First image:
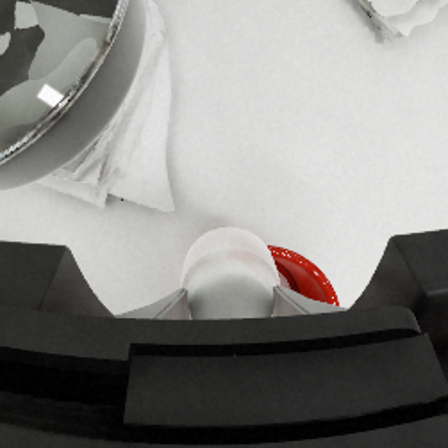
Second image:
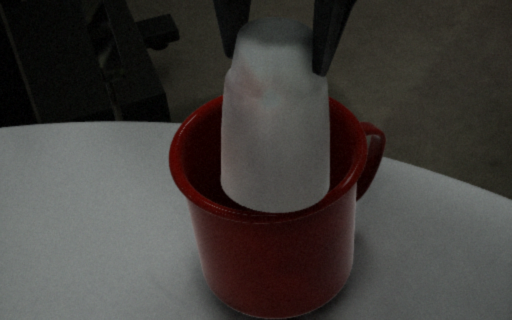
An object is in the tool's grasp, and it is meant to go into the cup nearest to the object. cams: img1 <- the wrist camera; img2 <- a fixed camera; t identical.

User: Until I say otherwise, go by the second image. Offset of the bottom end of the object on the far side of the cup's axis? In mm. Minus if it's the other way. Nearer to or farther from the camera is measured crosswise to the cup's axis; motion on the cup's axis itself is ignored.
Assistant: -38
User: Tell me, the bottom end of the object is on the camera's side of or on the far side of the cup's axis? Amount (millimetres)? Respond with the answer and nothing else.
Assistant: camera's side, 38 mm
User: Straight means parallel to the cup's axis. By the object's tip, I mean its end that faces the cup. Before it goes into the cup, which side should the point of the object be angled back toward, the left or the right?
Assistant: It should be angled back toward the right.
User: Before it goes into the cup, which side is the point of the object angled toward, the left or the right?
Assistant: It's angled toward the left.
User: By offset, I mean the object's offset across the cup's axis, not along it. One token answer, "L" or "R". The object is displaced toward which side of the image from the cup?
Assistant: R
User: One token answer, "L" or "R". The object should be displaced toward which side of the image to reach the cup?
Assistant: L
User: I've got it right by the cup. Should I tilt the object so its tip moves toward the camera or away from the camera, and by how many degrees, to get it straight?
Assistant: Tip away from the camera, 11°
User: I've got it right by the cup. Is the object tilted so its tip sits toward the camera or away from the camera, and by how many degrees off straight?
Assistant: Tip toward the camera, 11°
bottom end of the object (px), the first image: (229, 269)
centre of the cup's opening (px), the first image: (260, 327)
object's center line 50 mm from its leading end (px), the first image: (231, 306)
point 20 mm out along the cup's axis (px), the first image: (265, 335)
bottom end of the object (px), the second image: (275, 182)
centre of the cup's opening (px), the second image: (266, 145)
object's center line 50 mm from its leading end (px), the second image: (279, 74)
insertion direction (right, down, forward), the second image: [0.08, 0.73, 0.68]
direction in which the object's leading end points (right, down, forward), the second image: [-0.02, 0.85, 0.53]
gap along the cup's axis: 13 mm
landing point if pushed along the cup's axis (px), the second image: (276, 204)
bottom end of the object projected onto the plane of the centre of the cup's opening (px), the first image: (227, 267)
